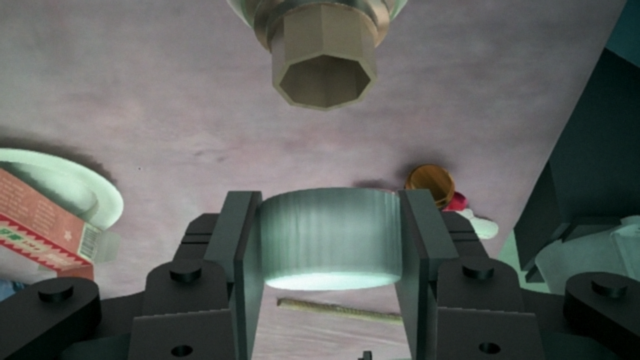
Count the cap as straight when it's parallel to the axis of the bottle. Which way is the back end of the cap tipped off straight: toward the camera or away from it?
The back end is tipped away from the camera.
